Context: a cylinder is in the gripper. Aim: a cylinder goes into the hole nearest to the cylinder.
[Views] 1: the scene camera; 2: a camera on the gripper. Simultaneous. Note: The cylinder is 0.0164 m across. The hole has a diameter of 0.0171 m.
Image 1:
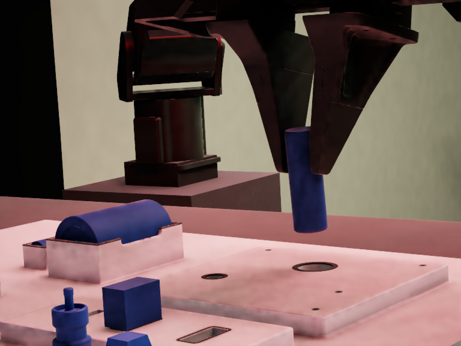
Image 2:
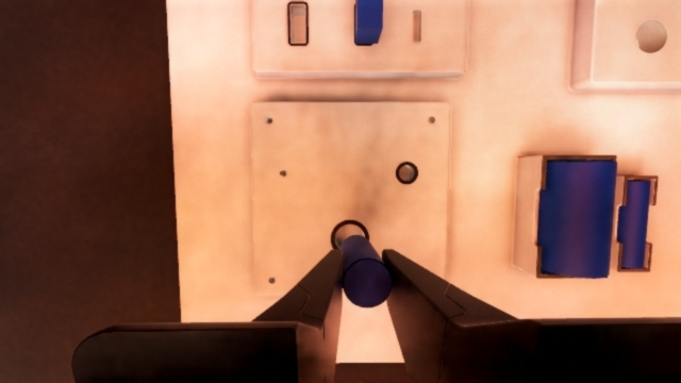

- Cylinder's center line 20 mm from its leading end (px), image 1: (307, 188)
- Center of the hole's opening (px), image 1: (314, 266)
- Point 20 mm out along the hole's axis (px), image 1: (313, 225)
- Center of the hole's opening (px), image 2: (350, 239)
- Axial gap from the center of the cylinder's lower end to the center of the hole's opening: 18 mm
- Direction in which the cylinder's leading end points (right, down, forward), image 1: [0.11, 0.98, 0.18]
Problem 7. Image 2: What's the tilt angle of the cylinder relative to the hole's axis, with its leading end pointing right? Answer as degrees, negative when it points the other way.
0
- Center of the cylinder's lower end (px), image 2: (356, 250)
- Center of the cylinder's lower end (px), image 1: (311, 229)
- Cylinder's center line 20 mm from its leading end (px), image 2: (359, 260)
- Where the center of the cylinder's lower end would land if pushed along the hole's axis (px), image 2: (354, 241)
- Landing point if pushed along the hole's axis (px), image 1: (312, 265)
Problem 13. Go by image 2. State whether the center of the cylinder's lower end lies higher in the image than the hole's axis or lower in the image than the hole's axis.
Lower
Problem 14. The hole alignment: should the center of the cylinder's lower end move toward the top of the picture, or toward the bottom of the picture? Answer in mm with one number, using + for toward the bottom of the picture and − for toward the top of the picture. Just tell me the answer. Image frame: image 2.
-2
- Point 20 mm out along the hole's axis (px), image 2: (351, 249)
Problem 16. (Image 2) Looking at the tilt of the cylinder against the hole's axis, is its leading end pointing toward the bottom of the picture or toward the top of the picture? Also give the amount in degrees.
Down, 4 degrees
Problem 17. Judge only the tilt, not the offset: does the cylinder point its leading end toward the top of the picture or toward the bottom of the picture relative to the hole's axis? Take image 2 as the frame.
Down
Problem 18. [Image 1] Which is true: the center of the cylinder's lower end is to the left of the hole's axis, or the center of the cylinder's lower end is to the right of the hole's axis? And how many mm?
Left, 1 mm
